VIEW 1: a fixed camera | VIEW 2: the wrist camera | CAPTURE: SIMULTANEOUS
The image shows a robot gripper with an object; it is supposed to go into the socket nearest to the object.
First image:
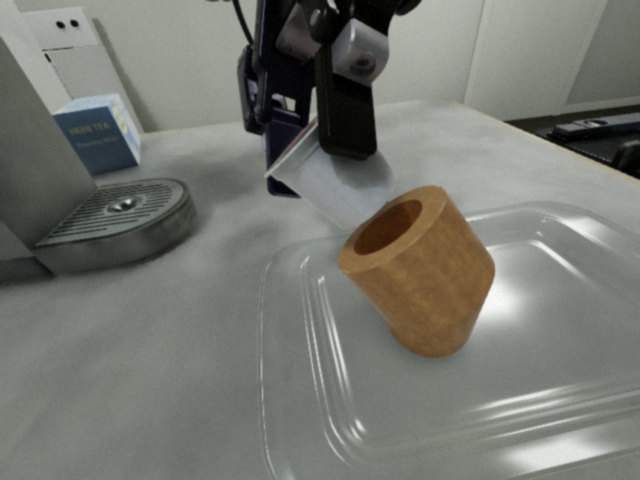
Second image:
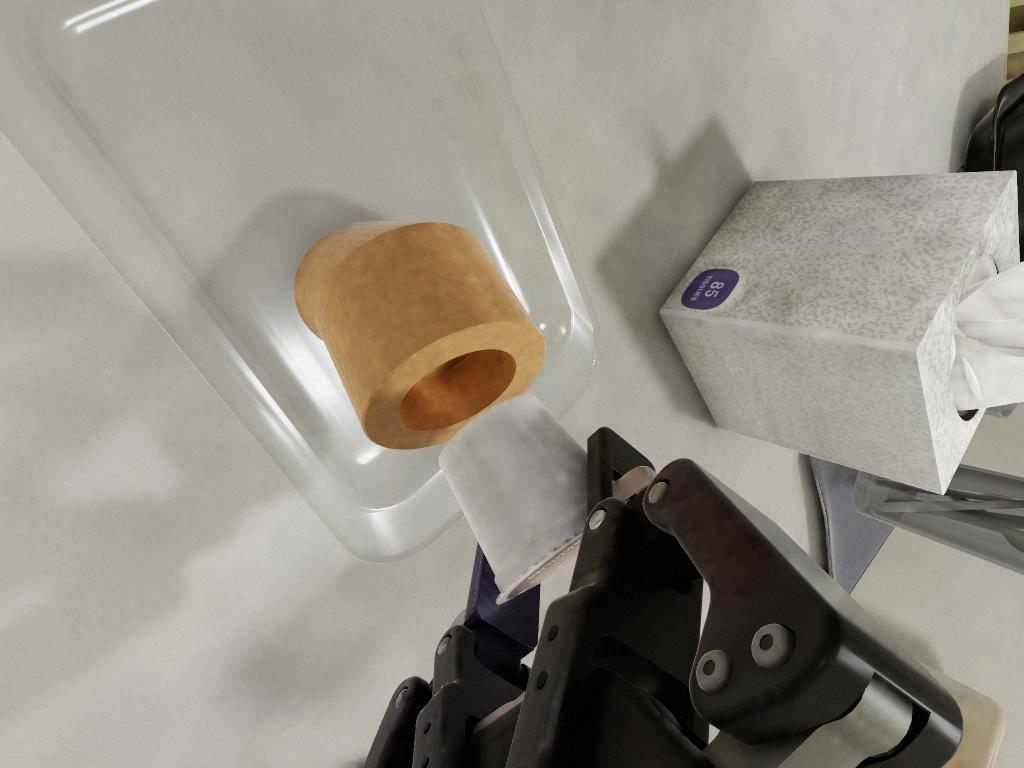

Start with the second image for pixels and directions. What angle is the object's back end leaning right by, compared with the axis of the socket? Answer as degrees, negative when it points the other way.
+5
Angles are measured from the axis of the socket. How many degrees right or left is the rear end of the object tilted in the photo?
5° right.
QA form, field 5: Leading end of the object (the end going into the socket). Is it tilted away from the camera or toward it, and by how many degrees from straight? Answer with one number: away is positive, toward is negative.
-5°
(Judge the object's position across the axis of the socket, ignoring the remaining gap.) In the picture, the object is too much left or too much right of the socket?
Too much right
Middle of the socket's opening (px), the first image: (385, 226)
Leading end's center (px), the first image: (367, 201)
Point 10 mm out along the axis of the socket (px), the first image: (374, 212)
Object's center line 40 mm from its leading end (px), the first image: (308, 139)
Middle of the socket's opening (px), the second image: (459, 392)
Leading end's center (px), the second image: (488, 431)
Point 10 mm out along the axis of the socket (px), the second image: (472, 417)
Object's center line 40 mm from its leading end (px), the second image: (564, 541)
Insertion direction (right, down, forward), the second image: [-0.46, -0.77, 0.44]
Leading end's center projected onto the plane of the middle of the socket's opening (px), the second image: (465, 388)
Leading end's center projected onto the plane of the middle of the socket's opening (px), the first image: (387, 227)
